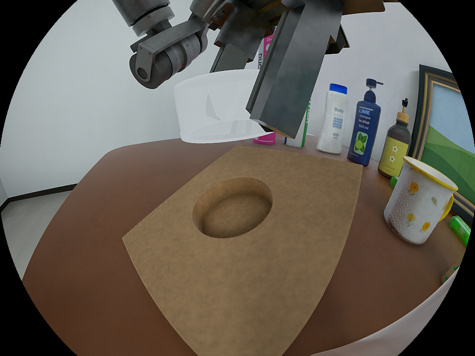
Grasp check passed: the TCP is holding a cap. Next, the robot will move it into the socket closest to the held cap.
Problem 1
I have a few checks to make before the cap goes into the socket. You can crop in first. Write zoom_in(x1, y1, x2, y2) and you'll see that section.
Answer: zoom_in(130, 30, 390, 290)
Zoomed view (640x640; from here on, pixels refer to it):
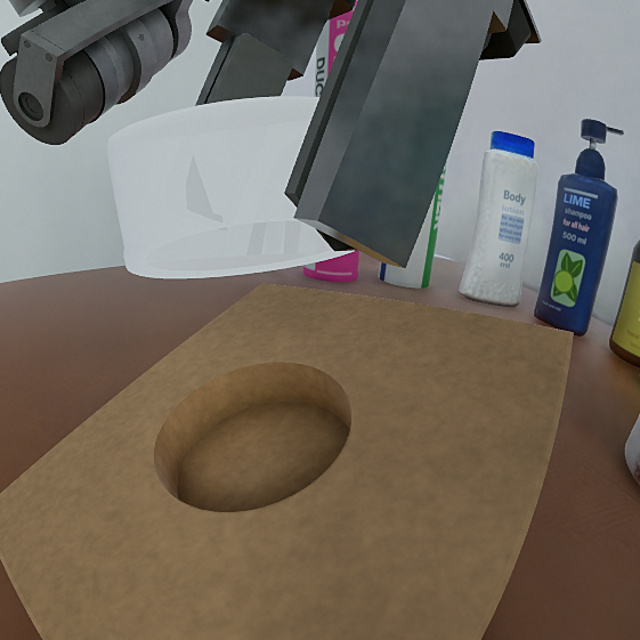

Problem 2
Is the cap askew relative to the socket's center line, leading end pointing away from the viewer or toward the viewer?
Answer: Toward

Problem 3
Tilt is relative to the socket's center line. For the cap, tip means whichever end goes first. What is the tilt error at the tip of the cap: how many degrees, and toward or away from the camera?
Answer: 4° toward the camera

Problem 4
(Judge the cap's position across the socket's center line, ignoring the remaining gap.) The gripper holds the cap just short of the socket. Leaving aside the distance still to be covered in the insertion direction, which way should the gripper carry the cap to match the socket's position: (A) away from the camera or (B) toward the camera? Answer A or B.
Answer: B

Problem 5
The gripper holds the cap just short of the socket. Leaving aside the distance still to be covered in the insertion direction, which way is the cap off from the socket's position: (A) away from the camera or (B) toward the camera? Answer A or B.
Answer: A

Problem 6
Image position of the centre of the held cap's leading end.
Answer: [248, 239]

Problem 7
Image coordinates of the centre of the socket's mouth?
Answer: [248, 425]

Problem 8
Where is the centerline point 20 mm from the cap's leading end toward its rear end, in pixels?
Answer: [233, 119]

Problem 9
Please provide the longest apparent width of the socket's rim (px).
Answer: 206 px

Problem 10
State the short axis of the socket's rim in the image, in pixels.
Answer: 138 px

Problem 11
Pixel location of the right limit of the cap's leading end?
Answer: [363, 225]

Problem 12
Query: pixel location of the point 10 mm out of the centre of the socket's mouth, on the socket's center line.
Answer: [232, 387]

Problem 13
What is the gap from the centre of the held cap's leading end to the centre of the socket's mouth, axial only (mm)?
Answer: 34 mm

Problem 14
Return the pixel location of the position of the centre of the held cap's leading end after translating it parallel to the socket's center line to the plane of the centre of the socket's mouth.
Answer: [295, 396]
